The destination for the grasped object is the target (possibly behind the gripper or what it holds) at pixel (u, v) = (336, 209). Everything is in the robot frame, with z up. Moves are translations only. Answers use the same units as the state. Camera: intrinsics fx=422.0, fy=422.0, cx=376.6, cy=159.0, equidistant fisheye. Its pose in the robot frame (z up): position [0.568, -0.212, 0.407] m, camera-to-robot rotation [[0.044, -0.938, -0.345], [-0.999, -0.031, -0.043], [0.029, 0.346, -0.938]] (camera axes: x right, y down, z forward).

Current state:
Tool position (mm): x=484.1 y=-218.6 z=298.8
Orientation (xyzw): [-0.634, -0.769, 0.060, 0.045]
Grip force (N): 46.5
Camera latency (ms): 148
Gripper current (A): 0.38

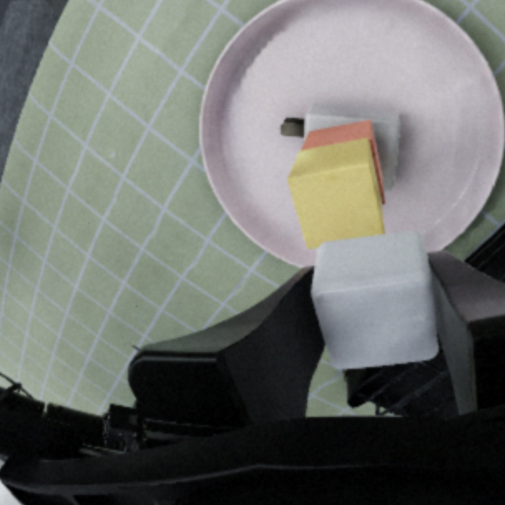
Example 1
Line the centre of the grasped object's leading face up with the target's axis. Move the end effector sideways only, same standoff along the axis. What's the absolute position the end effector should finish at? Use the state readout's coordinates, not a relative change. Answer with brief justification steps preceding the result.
Now at x=484.1 y=-218.6 z=298.8
Move by x=5.6 y=15.2 z=0.0
x: 484.1 + 5.6 = 489.7
y: -218.6 + 15.2 = -203.4
z: 298.8 + 0.0 = 298.8
Answer: x=489.7 y=-203.4 z=298.8
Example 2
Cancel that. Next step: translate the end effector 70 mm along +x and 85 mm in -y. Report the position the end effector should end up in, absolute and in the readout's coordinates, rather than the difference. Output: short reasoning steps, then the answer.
Now at x=484.1 y=-218.6 z=298.8
Move by x=70.0 y=-85.0 z=0.0
x: 484.1 + 70.0 = 554.1
y: -218.6 - 85.0 = -303.6
z: 298.8 + 0.0 = 298.8
Answer: x=554.1 y=-303.6 z=298.8
